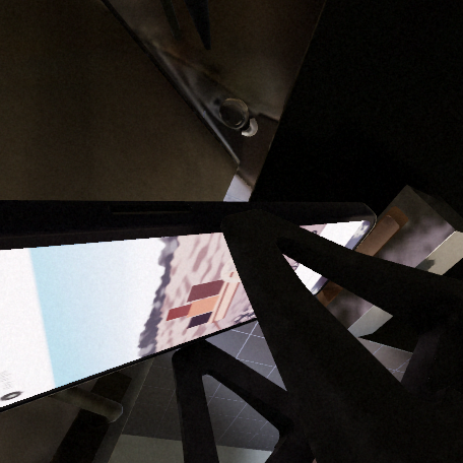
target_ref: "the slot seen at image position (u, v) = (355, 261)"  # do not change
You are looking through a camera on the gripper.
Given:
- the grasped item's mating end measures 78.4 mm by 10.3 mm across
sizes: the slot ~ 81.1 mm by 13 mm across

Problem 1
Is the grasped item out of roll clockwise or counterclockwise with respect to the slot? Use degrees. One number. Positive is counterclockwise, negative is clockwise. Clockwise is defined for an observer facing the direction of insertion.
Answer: -1
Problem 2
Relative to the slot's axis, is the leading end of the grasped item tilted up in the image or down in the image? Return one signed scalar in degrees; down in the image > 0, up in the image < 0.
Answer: -11
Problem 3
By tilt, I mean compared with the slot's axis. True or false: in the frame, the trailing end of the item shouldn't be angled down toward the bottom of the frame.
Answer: True
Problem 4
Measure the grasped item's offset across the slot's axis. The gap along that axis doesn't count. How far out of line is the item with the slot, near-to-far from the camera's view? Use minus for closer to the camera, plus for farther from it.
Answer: -12 mm
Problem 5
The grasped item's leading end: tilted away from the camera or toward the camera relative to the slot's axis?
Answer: away
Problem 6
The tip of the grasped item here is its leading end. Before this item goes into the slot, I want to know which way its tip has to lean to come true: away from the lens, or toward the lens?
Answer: Toward the lens
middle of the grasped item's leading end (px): [341, 256]
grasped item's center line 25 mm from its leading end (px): [312, 262]
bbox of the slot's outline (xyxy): [320, 213, 400, 302]
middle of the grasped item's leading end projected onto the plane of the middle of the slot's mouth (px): [370, 258]
